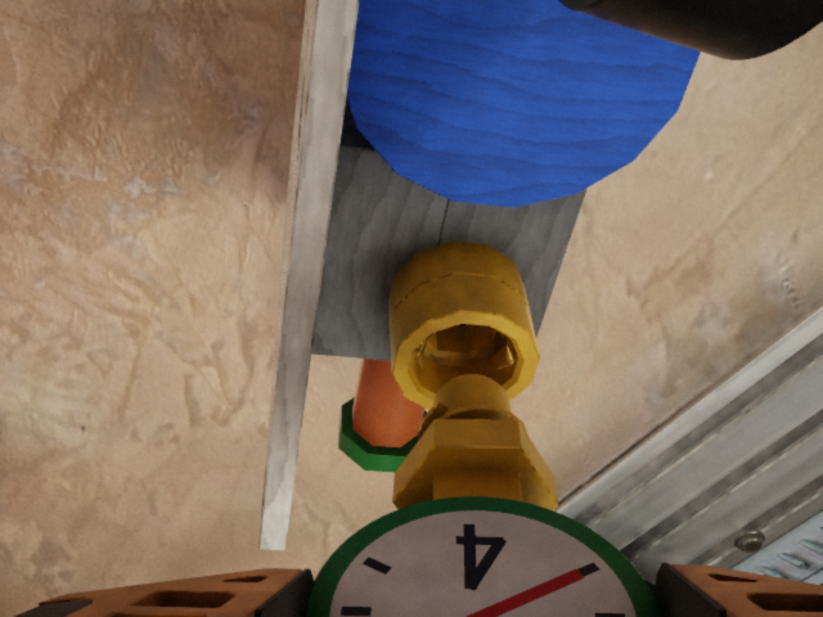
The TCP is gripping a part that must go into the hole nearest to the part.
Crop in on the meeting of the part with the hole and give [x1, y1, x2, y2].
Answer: [270, 187, 700, 617]
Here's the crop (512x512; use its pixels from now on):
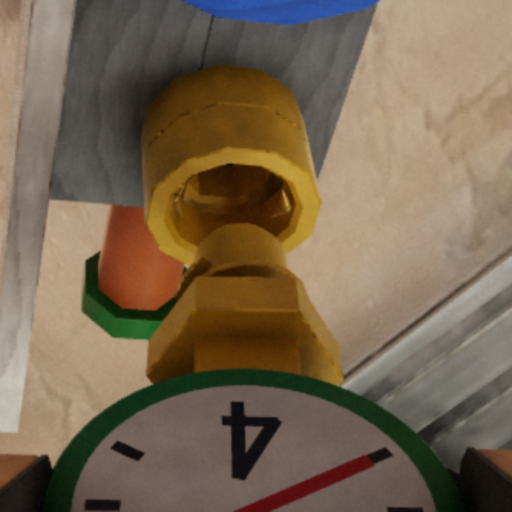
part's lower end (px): (240,256)
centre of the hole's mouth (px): (233,214)
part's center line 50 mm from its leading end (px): (248,492)
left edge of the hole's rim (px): (168,222)
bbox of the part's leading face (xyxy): [195, 219, 285, 292]
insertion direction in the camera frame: [-0.05, -0.66, 0.75]
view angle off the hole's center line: 45 deg
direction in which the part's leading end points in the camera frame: [0.03, -0.50, 0.87]
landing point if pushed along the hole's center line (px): (233,206)
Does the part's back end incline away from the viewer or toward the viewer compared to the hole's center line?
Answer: toward
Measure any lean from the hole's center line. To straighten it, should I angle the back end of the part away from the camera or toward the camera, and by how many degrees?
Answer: Away from the camera, 12 degrees
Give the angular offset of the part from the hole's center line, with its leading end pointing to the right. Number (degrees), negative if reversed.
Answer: 3
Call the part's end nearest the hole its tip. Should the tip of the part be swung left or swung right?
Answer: It should be swung left.
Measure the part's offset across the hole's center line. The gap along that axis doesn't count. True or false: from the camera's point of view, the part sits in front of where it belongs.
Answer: True
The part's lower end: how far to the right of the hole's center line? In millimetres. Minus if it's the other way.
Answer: 0
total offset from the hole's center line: 2 mm
